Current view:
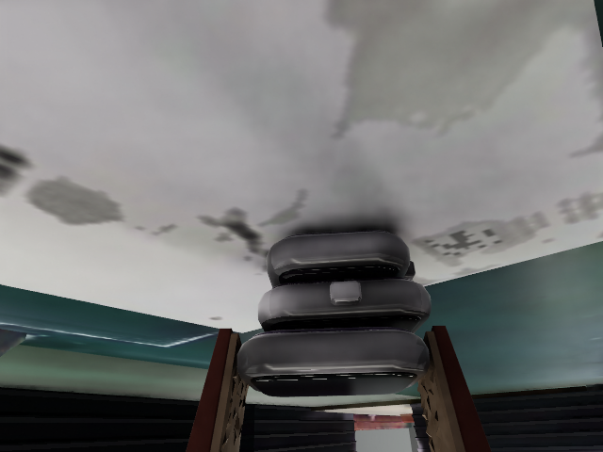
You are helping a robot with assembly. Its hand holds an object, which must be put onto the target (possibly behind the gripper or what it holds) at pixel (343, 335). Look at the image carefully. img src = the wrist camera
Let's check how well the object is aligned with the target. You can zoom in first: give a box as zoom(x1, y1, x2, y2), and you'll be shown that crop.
zoom(130, 102, 480, 452)
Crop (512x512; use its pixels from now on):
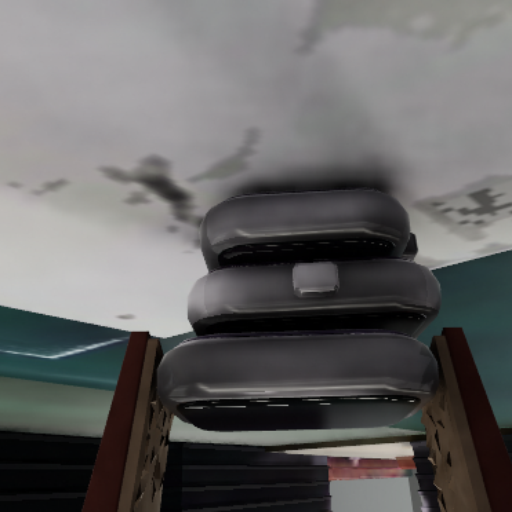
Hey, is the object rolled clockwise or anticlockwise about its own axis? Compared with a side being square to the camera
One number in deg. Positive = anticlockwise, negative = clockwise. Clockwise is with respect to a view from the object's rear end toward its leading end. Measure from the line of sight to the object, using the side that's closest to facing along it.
-1
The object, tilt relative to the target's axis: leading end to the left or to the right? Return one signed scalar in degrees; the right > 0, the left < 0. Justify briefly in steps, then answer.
Leading end at (293, 346)
10 mm back along its center line: (296, 397)
If it were straight, that would be at (297, 397)
The difference has a component of 0.9 px to the left
At about 5.07 px/mm, that's 0.9 / 5.07 = 0.2 mm
Its rear end leans asin(0.2 / 10) = 1° that way, so its leading end points to the right
Final answer: +1
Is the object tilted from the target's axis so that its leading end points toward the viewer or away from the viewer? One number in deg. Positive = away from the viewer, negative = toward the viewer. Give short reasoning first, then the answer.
If it were straight, the object would be seen about 78° from end-on
It's seen about 76° from end-on
Its rear end leans 78 - 76 = 2° toward the viewer, so its leading end points away from the viewer
Final answer: +2
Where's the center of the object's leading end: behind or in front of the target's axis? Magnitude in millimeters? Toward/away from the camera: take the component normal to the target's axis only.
In front, 5.0 mm
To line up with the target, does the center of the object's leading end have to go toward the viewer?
No
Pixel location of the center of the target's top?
(312, 341)
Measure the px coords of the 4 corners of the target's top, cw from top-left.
(199, 326), (436, 314), (400, 353), (218, 362)
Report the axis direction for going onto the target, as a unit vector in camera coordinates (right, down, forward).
[-0.04, -0.89, 0.46]
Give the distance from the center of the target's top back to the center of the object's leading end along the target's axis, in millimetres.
1.8 mm
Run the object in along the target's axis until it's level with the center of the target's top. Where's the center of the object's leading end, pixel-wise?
(293, 337)
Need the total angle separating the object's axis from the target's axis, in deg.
3°
